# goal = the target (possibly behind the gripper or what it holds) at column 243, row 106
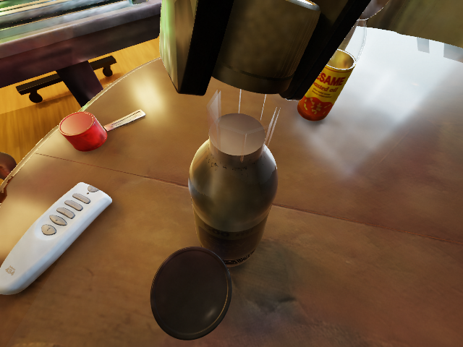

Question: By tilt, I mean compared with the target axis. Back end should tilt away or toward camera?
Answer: toward
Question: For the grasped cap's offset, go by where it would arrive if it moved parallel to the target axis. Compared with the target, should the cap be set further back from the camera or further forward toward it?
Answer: Further forward
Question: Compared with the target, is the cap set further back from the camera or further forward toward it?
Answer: Further back
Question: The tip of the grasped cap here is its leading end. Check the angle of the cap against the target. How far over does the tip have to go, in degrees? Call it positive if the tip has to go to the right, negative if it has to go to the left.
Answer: +13°
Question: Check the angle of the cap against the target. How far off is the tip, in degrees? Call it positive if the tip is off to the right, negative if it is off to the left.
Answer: -13°
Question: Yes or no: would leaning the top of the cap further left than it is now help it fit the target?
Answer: yes
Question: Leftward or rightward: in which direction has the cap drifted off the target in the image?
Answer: Leftward
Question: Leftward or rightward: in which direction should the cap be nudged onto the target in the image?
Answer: Rightward
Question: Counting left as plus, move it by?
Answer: -2.3 mm
